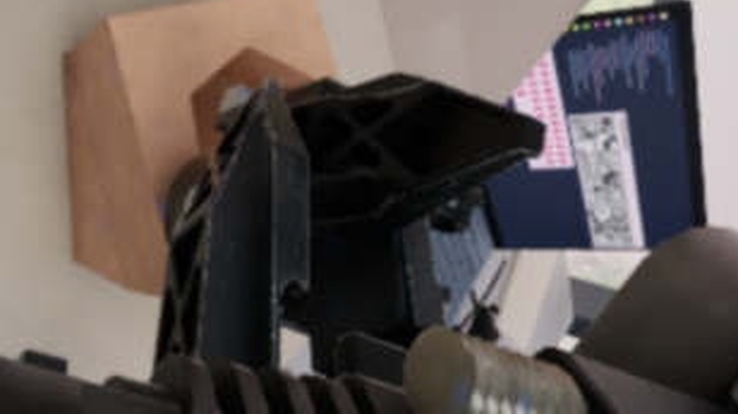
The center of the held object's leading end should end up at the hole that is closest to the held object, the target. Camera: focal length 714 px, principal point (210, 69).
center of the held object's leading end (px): (228, 218)
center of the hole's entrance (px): (263, 127)
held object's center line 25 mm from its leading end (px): (264, 216)
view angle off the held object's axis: 26°
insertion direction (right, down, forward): [-0.42, 0.20, 0.88]
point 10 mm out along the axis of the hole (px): (277, 123)
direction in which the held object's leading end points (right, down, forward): [-0.42, 0.22, 0.88]
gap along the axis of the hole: 2.8 mm
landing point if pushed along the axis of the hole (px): (225, 218)
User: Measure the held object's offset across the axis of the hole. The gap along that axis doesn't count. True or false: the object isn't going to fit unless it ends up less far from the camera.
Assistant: False
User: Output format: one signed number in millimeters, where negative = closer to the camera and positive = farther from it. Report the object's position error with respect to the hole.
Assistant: -21.1
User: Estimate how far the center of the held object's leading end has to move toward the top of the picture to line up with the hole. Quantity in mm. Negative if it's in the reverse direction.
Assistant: 29.4
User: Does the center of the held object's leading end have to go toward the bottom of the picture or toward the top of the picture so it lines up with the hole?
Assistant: up
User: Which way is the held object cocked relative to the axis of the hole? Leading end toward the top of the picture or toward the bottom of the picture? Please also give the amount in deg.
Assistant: 1° down
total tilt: 1°
